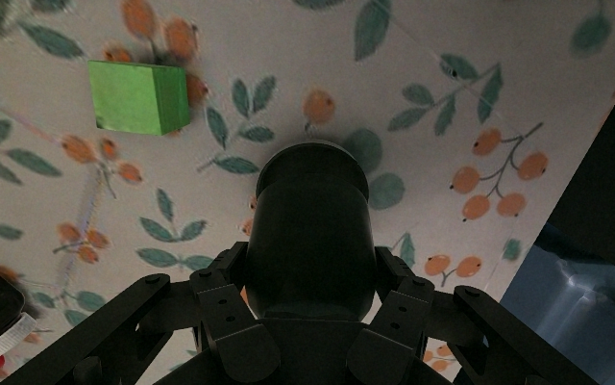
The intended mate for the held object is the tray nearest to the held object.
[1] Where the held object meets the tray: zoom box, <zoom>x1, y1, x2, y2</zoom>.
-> <zoom>150, 110, 420, 380</zoom>
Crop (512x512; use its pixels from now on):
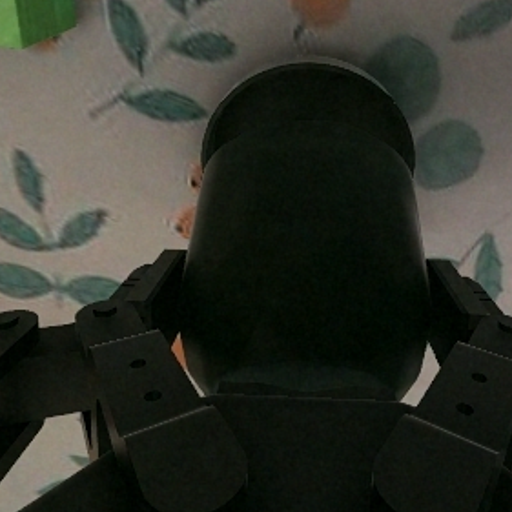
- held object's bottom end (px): [306, 203]
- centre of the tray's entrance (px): [307, 168]
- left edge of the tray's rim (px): [206, 166]
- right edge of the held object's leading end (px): [414, 205]
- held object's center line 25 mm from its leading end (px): [305, 261]
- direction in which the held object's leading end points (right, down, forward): [0.03, -0.67, 0.75]
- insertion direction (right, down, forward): [0.02, -0.44, 0.90]
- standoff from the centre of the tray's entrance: 19.5 mm
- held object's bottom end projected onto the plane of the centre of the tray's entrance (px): [306, 178]
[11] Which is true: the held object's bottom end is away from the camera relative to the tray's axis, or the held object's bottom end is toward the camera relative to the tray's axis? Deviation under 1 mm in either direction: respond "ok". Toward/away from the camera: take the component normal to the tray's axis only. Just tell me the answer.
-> away
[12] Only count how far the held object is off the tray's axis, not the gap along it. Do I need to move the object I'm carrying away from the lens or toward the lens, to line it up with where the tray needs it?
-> I need to move it toward the lens.
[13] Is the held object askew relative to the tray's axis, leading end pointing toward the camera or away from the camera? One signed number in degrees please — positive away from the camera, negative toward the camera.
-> -16
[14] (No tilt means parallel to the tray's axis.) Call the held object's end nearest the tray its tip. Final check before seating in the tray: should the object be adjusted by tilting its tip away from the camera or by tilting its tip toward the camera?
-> It should be adjusted by tilting its tip 16° away from the camera.
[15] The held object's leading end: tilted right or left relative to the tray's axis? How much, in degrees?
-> 0 degrees
